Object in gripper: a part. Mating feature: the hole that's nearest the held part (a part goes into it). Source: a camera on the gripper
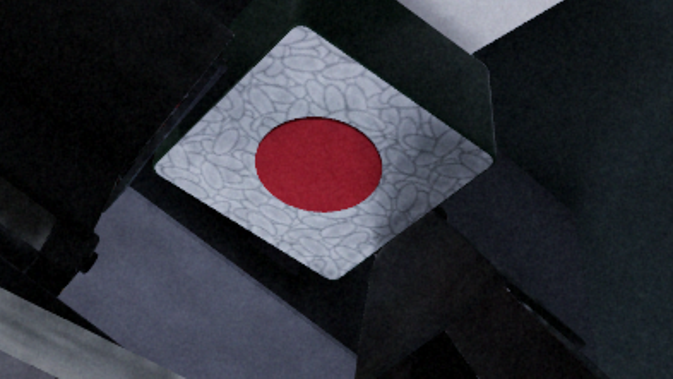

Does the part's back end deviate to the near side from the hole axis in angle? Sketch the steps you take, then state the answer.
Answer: Leading end at [251, 182]
30 mm back along its center line: [373, 74]
If it were straight, that would be at [382, 77]
The difference has a component of 4.9 px to the near side
At about 2.92 px/mm, that's 4.9 / 2.92 = 1.7 mm
Its back end leans asin(1.7 / 30) = 3° that way, so its leading end points to the far side
=> yes

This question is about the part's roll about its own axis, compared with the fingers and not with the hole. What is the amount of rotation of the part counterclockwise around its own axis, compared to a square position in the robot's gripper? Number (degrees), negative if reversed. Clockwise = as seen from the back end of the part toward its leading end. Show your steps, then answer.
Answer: Across its leading end, its midline runs from [160, 124] to [337, 236]
Square in the fingers, that would run from [165, 112] to [334, 249]
So it's rolled about 10° counterclockwise
=> 10

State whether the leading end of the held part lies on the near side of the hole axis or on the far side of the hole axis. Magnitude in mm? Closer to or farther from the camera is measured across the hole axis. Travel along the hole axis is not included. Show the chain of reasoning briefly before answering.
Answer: Leading end at [251, 182], hole at [223, 168]
Gap along the axis ≈ 4.7 mm
Pushed straight in, it lands at [233, 196]
Its miss has a component of 10.1 px to the near side
Scale that way ≈ 3.5 px/mm
Offset = 10.1 / 3.5 = 2.9 mm
=> 2.9 mm to the near side

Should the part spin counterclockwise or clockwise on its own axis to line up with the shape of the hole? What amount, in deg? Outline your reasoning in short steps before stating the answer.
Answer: Across its leading end, its midline runs from [160, 124] to [337, 236]
Matched to the hole, that would run from [162, 119] to [336, 241]
So it's rolled about 4° counterclockwise
=> 4° clockwise

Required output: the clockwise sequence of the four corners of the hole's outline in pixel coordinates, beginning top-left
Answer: [153, 63], [312, 188], [297, 279], [118, 145]

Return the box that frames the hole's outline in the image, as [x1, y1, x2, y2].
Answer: [118, 63, 312, 279]

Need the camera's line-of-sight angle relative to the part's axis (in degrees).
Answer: 52

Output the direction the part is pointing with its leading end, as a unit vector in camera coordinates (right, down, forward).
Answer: [-0.59, 0.59, 0.56]

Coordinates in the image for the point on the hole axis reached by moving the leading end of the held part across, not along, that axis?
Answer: [241, 153]
